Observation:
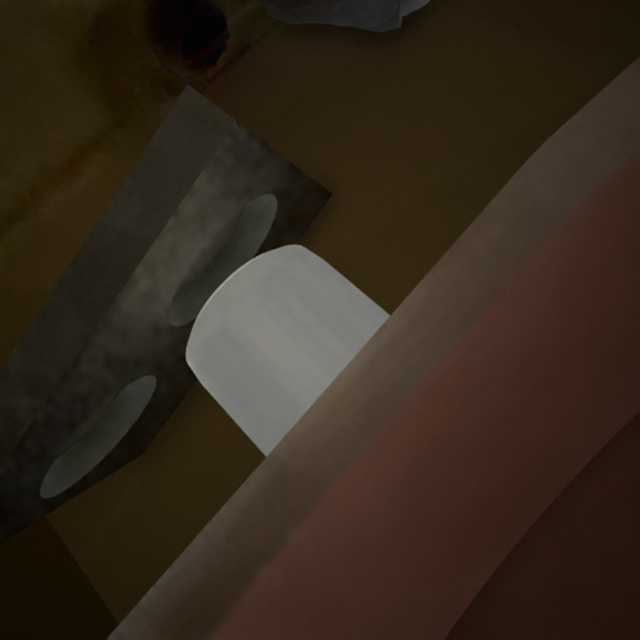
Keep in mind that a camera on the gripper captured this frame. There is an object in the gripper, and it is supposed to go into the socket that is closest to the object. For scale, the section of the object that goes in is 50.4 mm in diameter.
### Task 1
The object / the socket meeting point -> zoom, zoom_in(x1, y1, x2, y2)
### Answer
zoom_in(40, 80, 430, 470)
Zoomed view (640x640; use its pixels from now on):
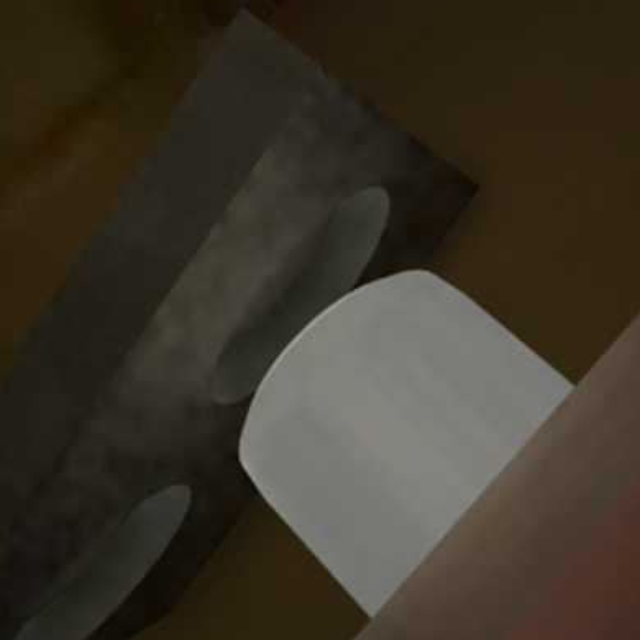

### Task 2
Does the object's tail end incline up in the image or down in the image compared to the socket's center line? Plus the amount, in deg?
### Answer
5° down

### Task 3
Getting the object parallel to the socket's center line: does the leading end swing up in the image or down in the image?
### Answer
Down

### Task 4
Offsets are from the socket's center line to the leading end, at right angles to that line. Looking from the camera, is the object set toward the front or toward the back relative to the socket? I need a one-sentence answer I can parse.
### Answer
It is set toward the front.

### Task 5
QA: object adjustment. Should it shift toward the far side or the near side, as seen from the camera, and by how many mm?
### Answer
Far side, 10.4 mm

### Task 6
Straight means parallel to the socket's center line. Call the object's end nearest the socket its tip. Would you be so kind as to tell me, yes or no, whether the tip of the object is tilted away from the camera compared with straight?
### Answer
Yes

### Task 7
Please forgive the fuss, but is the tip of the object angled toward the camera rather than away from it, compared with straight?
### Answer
No
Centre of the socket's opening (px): (304, 298)
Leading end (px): (335, 366)
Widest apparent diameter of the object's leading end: 245 px
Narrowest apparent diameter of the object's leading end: 98 px
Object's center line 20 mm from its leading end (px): (411, 439)
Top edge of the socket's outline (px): (387, 194)
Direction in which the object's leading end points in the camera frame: [-0.70, -0.65, 0.30]
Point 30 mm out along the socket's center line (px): (425, 393)
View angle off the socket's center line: 74°
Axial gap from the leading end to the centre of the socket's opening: 15.3 mm
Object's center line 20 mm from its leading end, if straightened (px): (421, 434)
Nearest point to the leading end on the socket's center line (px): (365, 346)
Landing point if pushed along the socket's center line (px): (271, 314)
